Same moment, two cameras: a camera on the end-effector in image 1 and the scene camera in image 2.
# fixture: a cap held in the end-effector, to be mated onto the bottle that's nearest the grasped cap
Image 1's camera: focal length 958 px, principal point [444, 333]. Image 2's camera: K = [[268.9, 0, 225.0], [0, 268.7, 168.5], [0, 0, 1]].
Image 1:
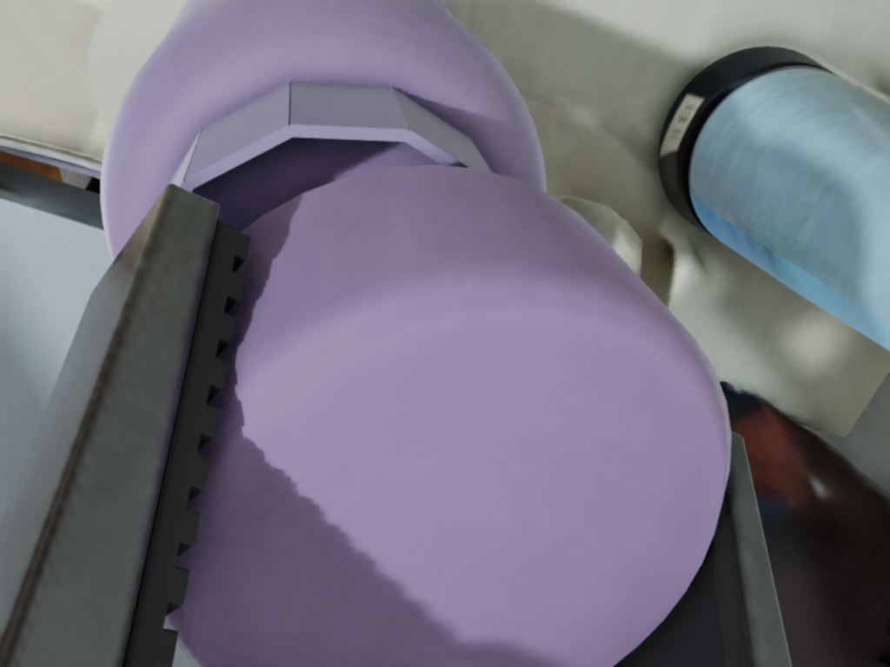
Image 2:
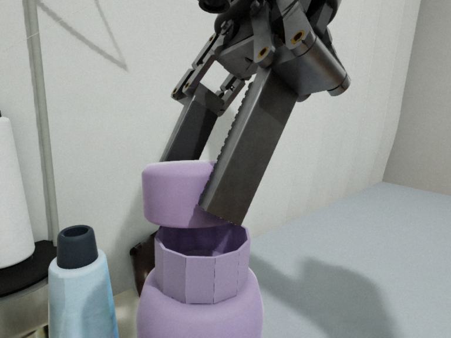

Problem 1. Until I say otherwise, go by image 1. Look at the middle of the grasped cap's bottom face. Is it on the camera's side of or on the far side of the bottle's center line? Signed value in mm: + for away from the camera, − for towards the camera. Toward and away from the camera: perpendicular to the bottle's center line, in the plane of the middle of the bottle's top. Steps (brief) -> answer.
Image 1: leading end at [405, 393], bottle at [342, 329]
Image 2: leading end at [197, 212], bottle at [203, 232]
Let g be the gap along the axis, d the offset away from image 1's camera, and s the offset to the right in image 1
s ≈ 6.0 mm
In image 1 it looks 8.0 mm out along the axis: 0.43 g + 0.9 d - 0.06 s = 8.0
In image 2 it looks 10.8 mm out along the axis: 0.89 g + 0.42 d + 0.17 s = 10.8
Solving: g = 8.5 mm, d = 5.2 mm
So: 5.2
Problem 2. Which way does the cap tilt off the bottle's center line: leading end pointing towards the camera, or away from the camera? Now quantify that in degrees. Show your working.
If it were straight, the cap would be seen about 30° from end-on
It's seen about 36° from end-on
Its tail end leans 36 - 30 = 6° away from the camera, so its leading end points towards the camera
So: 6° towards
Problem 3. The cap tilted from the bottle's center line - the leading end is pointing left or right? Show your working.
Leading end at [405, 393]
20 mm back along its center line: [449, 508]
If it were straight, that would be at [427, 496]
The difference has a component of 20.5 px right
At about 10.46 px/mm, that's 20.5 / 10.46 = 2.0 mm
Its tail end leans asin(2.0 / 20) = 6° that way, so its leading end points left
So: left
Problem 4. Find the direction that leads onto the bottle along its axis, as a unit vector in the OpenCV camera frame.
[-0.14, -0.43, 0.89]
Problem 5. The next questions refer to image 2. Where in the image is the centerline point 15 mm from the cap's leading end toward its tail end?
[196, 185]
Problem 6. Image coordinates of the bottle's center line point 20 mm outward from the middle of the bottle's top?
[204, 196]
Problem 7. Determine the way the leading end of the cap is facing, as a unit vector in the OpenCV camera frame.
[0.02, 0.99, 0.10]
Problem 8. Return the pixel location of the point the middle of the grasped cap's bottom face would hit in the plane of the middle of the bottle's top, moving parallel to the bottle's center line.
[196, 226]
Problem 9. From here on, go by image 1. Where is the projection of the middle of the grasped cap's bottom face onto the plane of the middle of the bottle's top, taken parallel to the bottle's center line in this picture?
[398, 358]
